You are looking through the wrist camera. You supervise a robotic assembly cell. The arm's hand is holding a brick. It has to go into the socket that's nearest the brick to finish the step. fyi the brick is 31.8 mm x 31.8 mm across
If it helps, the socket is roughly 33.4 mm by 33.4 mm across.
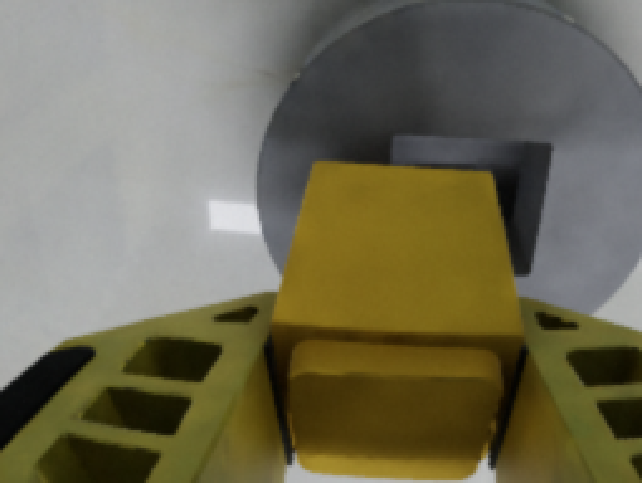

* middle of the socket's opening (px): x=466, y=211
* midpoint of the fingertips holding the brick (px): x=394, y=303
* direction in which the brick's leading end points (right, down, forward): [0.02, -0.48, 0.88]
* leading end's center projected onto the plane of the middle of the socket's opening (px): x=398, y=199
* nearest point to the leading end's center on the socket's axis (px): x=473, y=249
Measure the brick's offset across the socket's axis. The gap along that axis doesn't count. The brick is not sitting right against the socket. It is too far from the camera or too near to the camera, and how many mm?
Too near to the camera, by 4.3 mm.
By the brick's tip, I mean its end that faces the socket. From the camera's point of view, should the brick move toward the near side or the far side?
Toward the far side.
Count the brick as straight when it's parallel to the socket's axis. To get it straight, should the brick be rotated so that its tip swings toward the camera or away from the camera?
Away from the camera
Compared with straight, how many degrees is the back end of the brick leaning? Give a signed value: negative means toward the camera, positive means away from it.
+7°
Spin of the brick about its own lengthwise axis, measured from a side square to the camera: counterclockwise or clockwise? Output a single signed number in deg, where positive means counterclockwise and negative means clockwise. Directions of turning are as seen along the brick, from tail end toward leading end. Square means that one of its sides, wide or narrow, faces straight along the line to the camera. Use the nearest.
-2
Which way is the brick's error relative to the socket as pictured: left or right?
Left
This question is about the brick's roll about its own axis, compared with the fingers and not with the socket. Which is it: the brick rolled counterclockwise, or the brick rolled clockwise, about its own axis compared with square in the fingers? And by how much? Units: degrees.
1° clockwise
